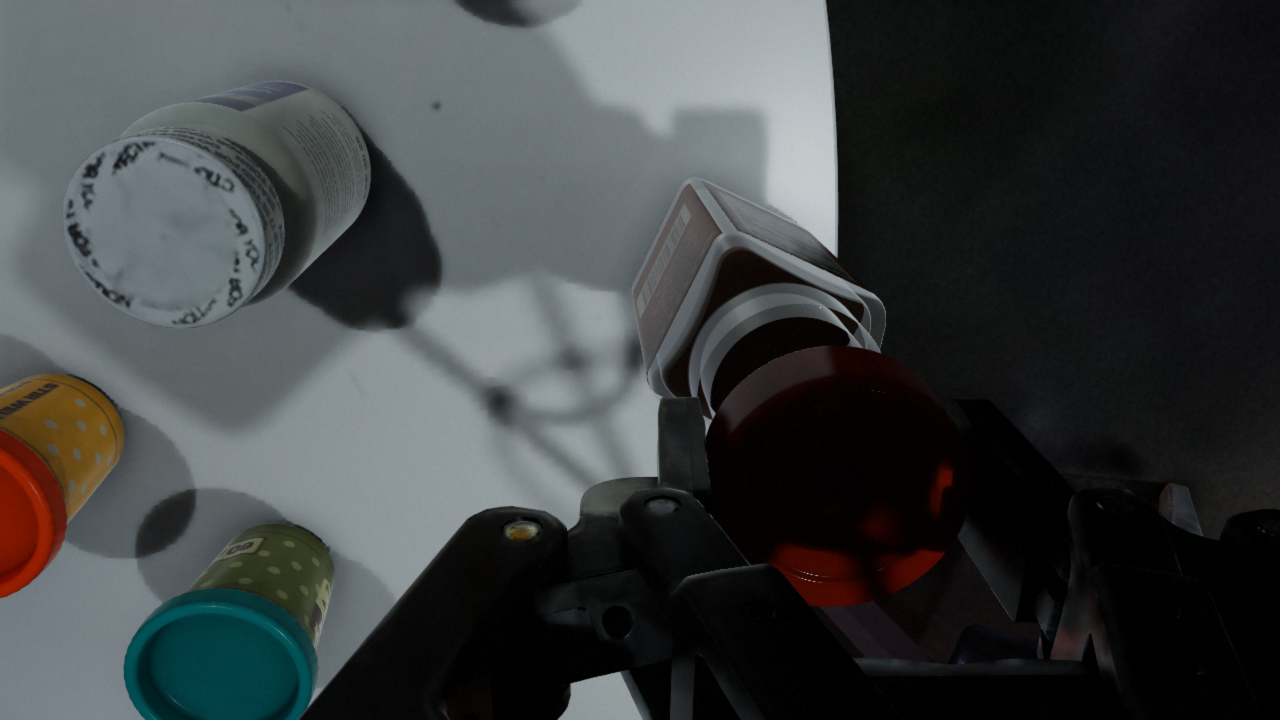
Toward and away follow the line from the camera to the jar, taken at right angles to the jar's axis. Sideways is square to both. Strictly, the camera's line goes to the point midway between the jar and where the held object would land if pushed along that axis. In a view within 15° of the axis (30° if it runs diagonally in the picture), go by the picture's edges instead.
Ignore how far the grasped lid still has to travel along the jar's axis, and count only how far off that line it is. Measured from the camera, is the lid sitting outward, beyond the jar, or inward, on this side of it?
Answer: Outward
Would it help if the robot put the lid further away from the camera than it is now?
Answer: No
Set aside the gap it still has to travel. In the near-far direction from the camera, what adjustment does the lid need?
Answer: Move it nearer the camera.
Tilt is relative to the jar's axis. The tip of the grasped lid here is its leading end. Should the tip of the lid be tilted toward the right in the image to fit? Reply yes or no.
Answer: no
